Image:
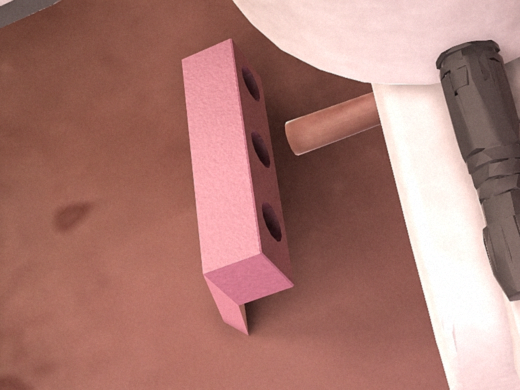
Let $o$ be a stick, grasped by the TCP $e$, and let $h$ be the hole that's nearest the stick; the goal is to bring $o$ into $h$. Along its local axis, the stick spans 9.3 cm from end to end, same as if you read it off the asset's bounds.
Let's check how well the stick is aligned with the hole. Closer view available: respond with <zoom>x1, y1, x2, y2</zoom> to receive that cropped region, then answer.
<zoom>210, 0, 420, 210</zoom>
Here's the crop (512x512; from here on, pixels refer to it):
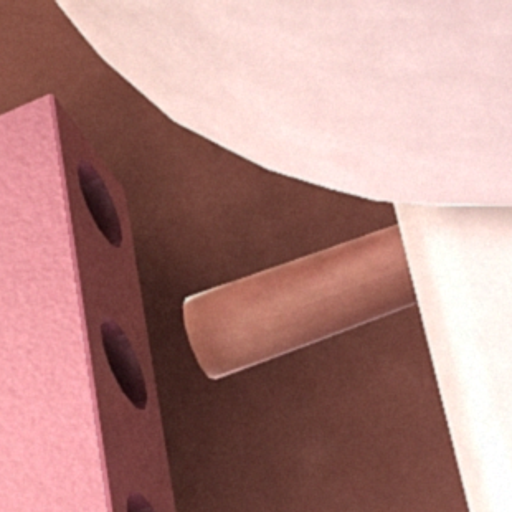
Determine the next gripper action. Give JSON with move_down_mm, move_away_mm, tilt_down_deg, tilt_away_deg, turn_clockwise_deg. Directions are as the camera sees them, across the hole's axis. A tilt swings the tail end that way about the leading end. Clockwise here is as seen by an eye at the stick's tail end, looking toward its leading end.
{"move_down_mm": -0.7, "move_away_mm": -0.5, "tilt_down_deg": -3, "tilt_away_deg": 2, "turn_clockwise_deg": 0}
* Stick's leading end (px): (200, 338)
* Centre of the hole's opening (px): (124, 363)
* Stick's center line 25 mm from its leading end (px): (371, 281)
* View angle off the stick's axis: 74.2°
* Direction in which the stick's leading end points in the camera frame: [-0.90, 0.29, 0.32]
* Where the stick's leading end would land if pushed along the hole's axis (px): (127, 367)
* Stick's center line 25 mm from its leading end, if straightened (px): (369, 272)
